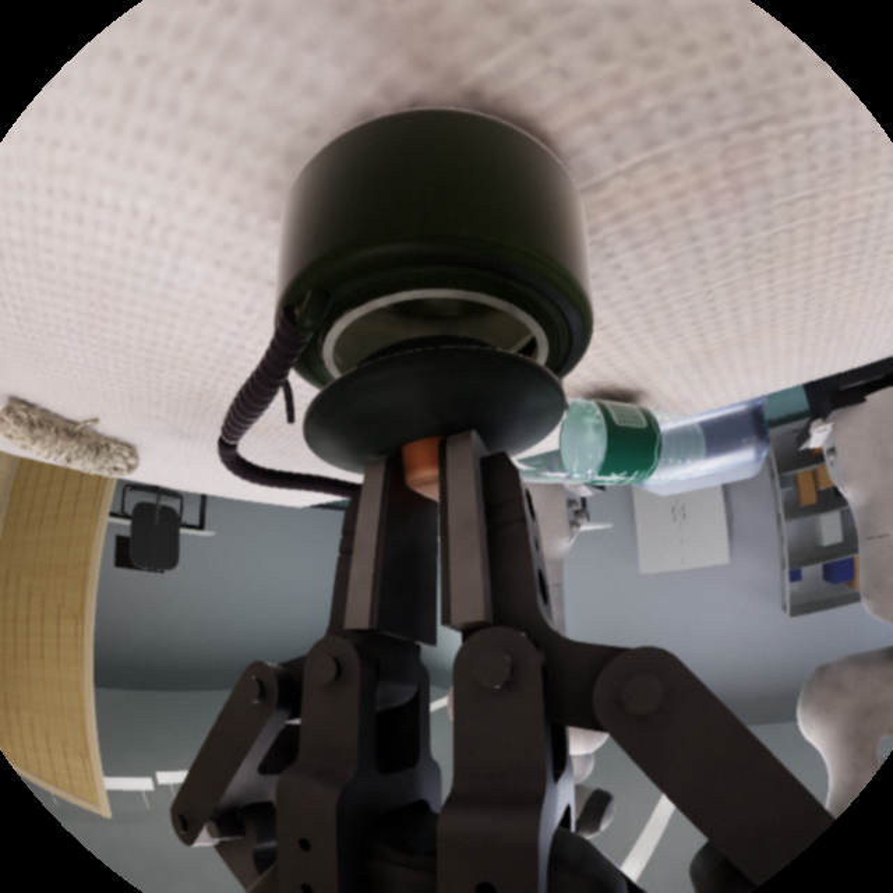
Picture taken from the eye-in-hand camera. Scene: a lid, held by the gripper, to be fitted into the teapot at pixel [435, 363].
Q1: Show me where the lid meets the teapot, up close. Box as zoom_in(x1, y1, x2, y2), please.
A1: zoom_in(170, 170, 610, 610)
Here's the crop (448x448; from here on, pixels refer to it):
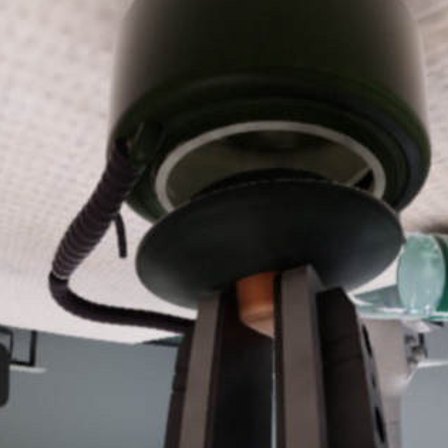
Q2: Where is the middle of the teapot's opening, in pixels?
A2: [270, 196]
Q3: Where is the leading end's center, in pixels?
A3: [265, 221]
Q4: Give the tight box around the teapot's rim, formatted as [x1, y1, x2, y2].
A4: [166, 131, 375, 238]
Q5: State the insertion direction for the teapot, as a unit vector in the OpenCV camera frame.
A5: [-0.03, -0.96, 0.29]
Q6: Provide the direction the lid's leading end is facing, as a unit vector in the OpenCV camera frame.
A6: [-0.13, -0.92, 0.37]
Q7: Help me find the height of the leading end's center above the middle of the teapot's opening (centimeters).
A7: 0.8
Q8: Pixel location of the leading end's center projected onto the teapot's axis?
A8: [271, 226]
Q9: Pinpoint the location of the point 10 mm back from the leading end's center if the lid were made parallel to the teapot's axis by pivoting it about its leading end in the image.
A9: [266, 260]
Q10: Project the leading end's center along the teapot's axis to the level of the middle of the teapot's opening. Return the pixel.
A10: [265, 192]
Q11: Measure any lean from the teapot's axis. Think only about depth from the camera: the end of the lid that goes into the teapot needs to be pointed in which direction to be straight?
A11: Toward the camera
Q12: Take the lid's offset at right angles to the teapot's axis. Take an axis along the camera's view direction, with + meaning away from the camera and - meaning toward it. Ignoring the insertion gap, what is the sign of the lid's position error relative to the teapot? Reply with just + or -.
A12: -
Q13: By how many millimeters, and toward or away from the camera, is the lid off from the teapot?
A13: 2 mm toward the camera.
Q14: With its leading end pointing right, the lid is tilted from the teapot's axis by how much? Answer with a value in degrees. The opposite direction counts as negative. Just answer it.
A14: -6
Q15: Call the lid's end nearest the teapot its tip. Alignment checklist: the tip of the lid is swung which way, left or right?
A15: left
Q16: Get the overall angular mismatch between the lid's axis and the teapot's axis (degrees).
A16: 8
